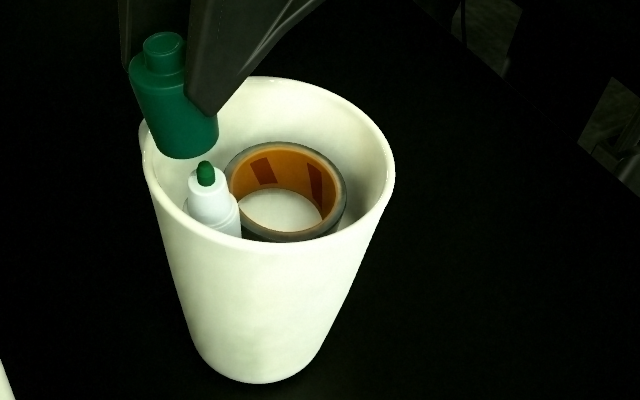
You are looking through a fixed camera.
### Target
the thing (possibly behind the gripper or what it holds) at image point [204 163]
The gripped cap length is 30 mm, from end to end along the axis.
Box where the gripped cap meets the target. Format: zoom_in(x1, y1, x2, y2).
zoom_in(120, 40, 280, 200)
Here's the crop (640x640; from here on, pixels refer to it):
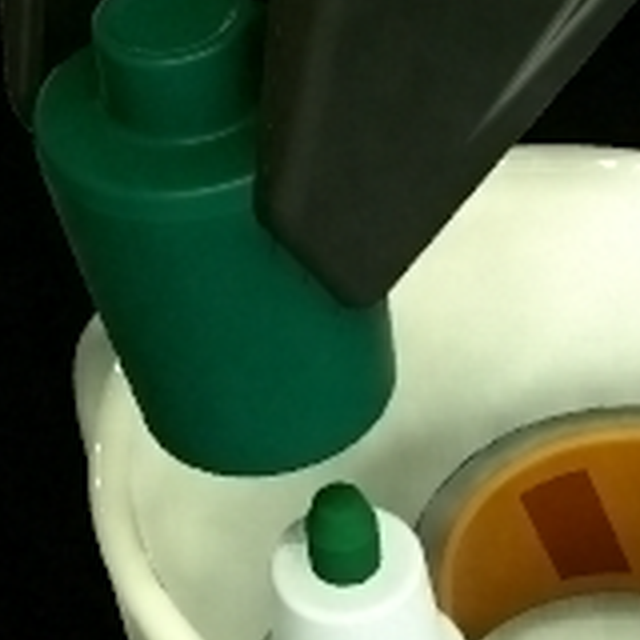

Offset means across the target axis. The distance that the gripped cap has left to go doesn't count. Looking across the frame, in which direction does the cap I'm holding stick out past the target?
To the left.

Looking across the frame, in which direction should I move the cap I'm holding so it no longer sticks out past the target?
To the right.

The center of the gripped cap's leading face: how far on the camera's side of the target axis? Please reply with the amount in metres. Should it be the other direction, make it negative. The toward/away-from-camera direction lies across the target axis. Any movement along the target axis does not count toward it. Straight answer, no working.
0.0005

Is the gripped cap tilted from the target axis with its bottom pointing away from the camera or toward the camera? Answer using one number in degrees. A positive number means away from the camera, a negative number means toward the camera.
1.1

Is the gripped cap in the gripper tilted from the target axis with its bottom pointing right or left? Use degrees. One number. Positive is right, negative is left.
9.2

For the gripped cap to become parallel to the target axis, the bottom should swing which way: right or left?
Left
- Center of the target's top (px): [339, 495]
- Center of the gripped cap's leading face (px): [271, 390]
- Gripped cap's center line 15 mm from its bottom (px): [224, 217]
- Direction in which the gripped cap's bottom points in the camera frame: [0.04, 0.64, 0.77]
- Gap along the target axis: 0.0106 m
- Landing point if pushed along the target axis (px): [276, 502]
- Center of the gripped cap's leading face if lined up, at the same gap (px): [336, 383]
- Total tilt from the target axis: 9.2°
